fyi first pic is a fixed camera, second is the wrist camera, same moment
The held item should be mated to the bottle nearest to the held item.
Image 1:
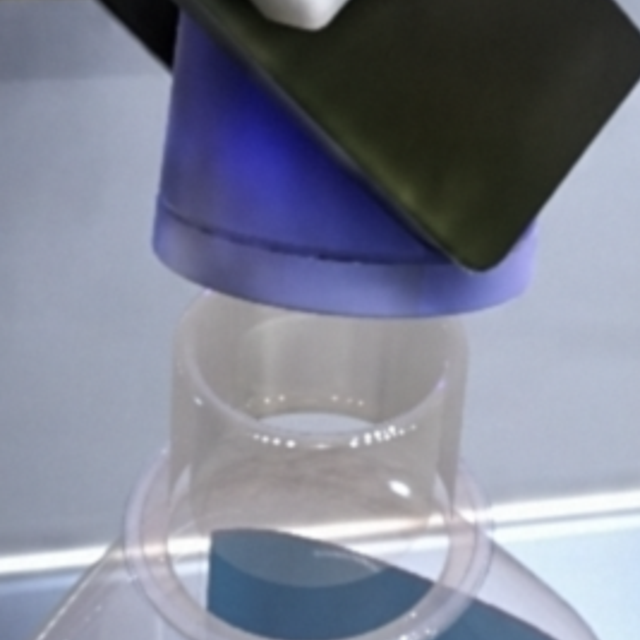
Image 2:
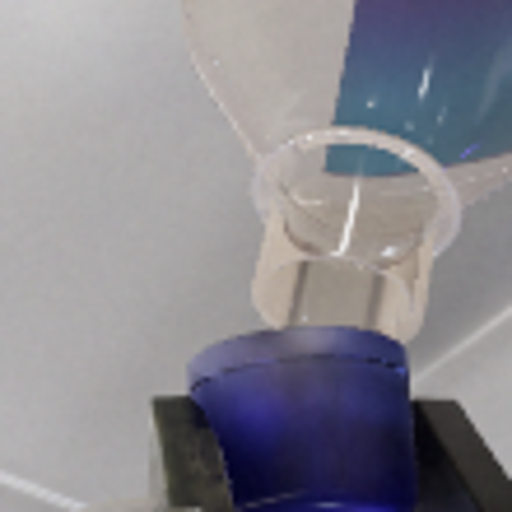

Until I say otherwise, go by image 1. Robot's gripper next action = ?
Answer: Tilt the held item's rear end 2° left and 20° closer to the camera, pivoting on its leading end. Shift the held item 1.3 mm left and 4.0 mm farther from the camera. Then guide it straight on.
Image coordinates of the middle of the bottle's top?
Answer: (321, 342)
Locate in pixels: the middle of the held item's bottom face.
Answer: (343, 258)
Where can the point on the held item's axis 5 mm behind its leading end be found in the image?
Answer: (350, 196)
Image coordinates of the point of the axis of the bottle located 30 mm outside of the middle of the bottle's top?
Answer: (342, 30)
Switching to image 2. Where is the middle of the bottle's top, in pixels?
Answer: (337, 305)
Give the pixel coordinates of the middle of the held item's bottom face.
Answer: (297, 362)
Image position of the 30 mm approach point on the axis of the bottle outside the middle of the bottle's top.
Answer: (300, 490)
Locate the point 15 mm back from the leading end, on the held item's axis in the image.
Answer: (304, 468)
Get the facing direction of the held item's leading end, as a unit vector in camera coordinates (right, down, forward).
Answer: [-0.01, -0.95, 0.31]
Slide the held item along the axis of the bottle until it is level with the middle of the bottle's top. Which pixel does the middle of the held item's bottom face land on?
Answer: (311, 295)
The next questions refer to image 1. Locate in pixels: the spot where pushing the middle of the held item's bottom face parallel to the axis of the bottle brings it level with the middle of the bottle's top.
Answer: (335, 374)
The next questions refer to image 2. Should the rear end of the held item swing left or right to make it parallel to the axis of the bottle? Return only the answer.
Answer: Left
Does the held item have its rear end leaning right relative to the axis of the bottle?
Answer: Yes
